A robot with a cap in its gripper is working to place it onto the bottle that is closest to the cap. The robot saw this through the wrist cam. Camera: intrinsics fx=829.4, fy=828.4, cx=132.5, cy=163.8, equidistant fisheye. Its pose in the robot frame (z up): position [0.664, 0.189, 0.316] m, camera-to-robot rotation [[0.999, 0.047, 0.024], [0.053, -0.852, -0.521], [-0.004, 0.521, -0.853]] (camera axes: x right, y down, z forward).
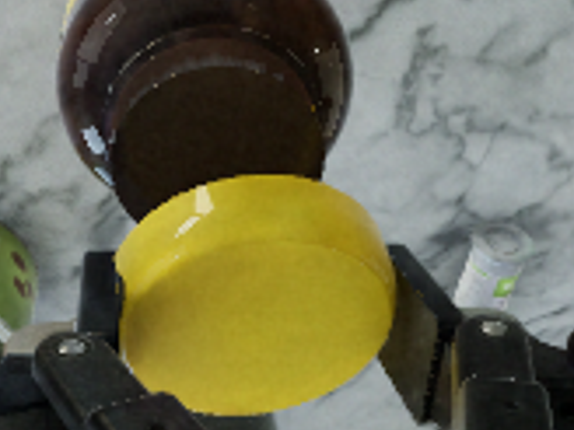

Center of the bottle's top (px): (218, 165)
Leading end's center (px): (248, 282)
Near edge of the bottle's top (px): (201, 67)
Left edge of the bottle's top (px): (110, 183)
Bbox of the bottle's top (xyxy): [108, 65, 325, 253]
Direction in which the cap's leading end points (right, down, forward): [-0.03, -0.62, 0.78]
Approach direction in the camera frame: [0.00, -0.52, 0.85]
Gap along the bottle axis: 30.4 mm
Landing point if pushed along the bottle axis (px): (234, 198)

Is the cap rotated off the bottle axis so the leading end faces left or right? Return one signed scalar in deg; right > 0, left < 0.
-1

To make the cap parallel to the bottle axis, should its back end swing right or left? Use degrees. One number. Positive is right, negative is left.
-1

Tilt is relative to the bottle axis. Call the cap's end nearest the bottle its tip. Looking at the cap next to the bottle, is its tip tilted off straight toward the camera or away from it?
Its tip is tilted off toward the camera.

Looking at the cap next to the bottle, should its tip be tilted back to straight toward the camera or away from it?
Its tip should be tilted back away from the camera.

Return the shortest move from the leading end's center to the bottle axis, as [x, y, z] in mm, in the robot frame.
[-4.6, 8.6, 0.0]

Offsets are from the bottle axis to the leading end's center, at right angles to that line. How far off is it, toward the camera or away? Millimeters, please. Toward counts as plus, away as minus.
-9.5 mm

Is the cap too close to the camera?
No.

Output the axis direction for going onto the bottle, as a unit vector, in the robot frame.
[0.00, 0.00, -1.00]
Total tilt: 7°
